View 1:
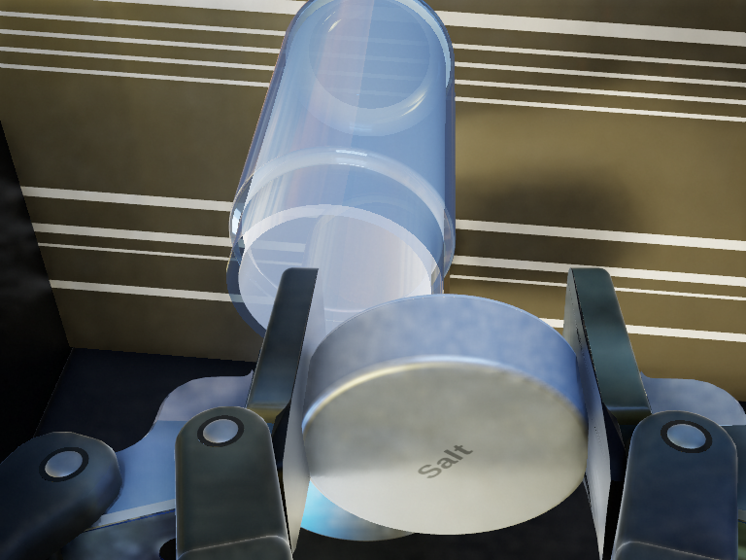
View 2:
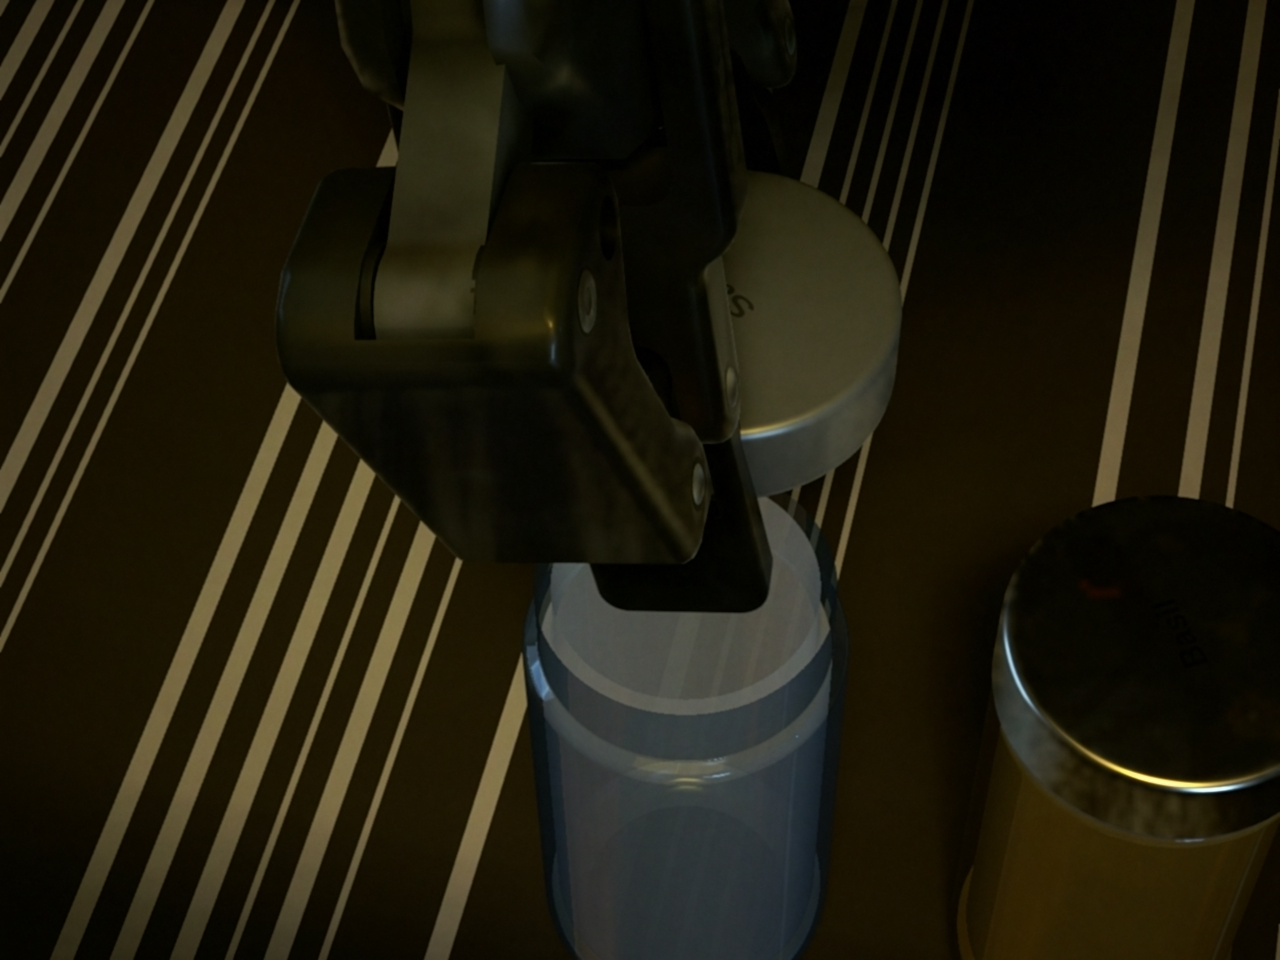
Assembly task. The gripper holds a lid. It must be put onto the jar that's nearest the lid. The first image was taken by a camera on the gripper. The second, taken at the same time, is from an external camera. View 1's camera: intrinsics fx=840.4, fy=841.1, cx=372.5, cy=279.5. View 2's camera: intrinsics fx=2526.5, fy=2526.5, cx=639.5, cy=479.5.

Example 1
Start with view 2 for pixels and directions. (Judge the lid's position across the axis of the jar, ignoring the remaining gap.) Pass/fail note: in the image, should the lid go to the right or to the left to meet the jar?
To the left
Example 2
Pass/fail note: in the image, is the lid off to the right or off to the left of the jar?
Off to the right
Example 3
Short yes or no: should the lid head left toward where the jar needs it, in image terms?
Yes
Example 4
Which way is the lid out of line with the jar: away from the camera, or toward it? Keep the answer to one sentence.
It is out of line away from the camera.
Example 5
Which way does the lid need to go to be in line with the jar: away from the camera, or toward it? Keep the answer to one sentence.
It needs to go toward the camera.
